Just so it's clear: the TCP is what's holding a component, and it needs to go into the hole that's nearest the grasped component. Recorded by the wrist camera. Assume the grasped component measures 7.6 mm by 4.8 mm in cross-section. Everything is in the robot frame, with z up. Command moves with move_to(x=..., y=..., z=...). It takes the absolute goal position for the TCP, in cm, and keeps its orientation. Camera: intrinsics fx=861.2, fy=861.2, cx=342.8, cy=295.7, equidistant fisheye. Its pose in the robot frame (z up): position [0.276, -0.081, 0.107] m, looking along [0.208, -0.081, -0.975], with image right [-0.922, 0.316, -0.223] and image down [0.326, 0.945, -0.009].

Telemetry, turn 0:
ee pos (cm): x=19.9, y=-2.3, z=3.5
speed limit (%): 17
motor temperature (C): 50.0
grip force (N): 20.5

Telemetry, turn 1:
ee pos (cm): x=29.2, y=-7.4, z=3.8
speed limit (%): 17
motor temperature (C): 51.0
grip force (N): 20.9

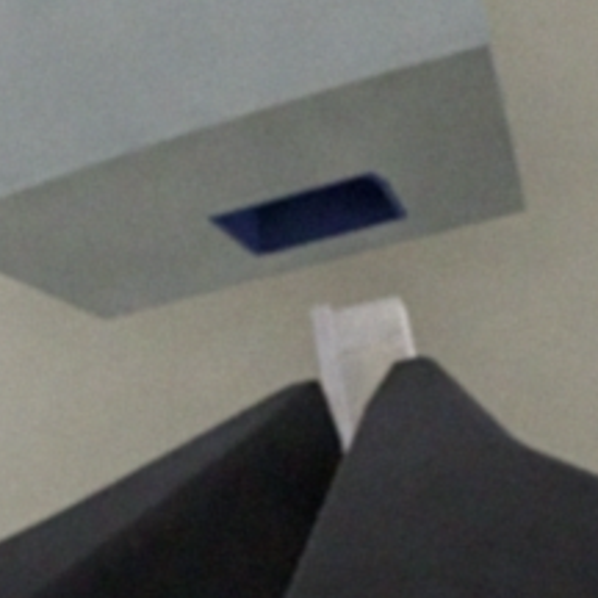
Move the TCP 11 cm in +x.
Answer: move_to(x=40.2, y=-7.4, z=3.8)
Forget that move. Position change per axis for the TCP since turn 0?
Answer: x=9.3, y=-5.1, z=0.3
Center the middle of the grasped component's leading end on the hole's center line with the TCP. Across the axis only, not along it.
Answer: move_to(x=29.2, y=-7.7, z=4.8)
